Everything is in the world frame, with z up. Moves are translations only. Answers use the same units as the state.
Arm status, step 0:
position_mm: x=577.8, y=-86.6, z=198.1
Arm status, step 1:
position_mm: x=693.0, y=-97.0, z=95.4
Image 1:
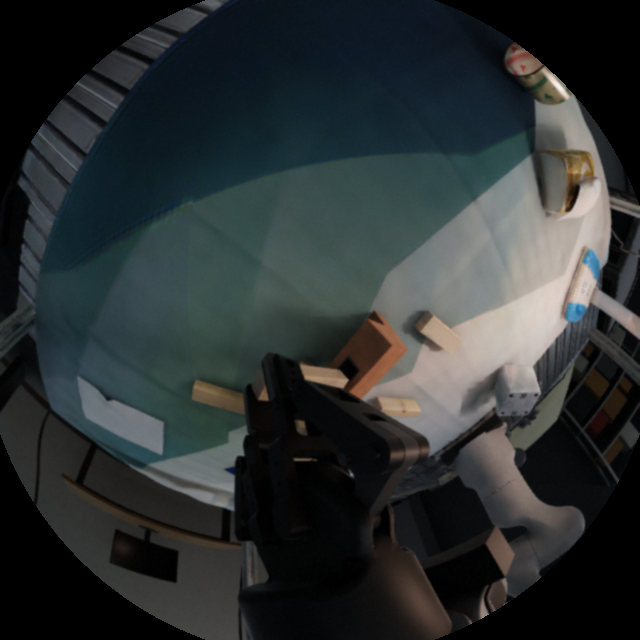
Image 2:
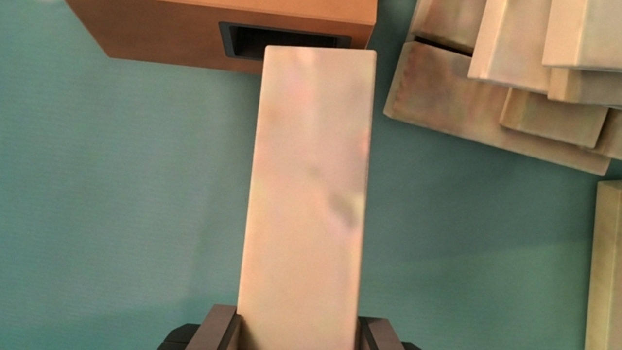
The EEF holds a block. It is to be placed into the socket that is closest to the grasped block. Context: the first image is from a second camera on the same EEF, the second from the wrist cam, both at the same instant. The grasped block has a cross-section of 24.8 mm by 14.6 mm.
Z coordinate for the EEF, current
95.4
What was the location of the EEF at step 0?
x=577.8, y=-86.6, z=198.1
